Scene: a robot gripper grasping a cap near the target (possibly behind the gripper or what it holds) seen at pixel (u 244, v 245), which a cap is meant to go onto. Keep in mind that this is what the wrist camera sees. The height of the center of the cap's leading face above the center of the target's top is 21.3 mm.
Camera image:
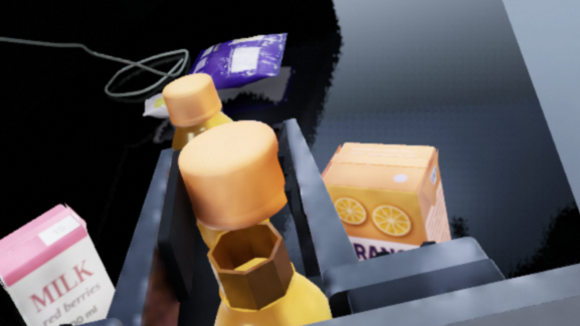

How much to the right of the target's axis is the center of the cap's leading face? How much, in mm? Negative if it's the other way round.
+5

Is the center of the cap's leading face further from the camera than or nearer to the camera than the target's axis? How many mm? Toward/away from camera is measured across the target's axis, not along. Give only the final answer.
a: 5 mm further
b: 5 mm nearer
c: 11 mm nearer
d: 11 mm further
b

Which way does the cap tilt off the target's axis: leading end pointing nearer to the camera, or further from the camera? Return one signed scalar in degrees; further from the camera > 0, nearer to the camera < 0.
-1

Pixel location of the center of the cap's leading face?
(242, 197)

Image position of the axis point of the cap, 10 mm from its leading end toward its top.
(233, 169)

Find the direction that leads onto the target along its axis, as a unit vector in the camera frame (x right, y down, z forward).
[0.27, 0.89, 0.37]

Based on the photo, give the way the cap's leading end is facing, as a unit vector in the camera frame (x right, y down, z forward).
[0.27, 0.90, 0.35]

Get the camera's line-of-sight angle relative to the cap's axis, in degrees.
57 deg

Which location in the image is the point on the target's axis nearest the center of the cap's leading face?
(225, 193)

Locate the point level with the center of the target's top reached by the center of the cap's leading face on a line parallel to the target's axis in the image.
(260, 250)

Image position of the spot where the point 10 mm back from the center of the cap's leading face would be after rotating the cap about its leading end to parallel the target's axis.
(233, 170)

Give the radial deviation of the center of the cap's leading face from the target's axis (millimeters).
7 mm
